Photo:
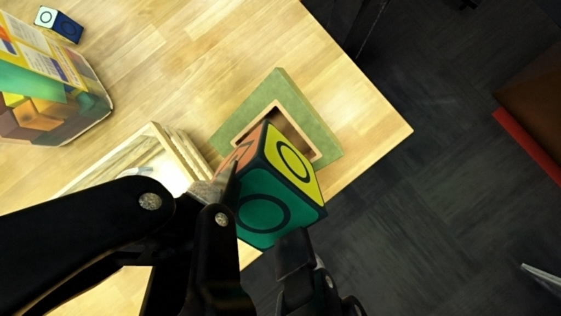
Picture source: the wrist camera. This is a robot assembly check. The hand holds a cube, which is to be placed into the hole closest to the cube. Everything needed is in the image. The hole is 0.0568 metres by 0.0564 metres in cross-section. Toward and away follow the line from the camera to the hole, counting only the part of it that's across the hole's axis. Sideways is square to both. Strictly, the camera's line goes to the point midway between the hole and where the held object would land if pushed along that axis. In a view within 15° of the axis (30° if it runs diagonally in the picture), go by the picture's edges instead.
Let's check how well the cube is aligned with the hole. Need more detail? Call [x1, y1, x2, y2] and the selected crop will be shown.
[190, 50, 390, 250]
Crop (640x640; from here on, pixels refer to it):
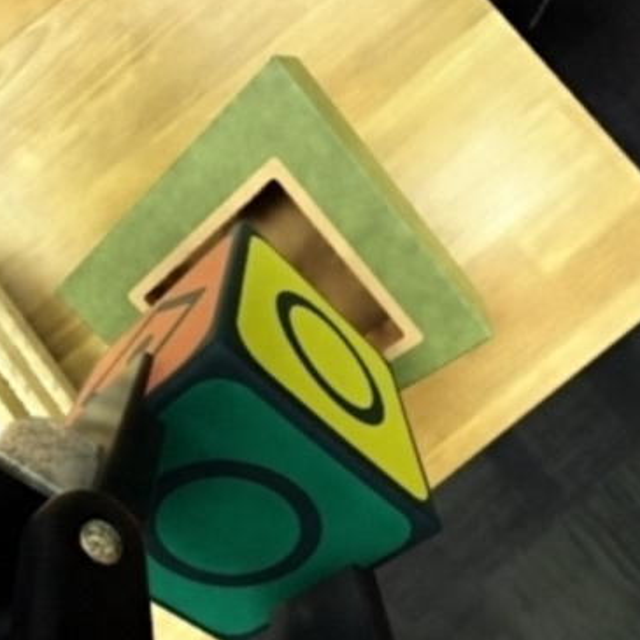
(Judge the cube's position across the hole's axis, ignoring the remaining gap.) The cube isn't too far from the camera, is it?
Yes, it is.
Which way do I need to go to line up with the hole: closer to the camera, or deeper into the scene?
Closer to the camera.
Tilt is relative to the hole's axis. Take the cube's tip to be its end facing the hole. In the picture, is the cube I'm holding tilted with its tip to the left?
Yes
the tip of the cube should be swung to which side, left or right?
right
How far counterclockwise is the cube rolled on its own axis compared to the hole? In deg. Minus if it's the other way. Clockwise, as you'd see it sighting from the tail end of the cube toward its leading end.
1
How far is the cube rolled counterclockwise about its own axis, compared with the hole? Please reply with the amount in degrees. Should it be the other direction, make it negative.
1
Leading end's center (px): (246, 360)
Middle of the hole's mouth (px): (268, 316)
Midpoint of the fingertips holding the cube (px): (229, 465)
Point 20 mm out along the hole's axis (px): (249, 347)
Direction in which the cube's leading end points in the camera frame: [-0.01, -0.51, 0.86]
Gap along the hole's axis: 22.7 mm
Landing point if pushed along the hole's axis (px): (268, 323)
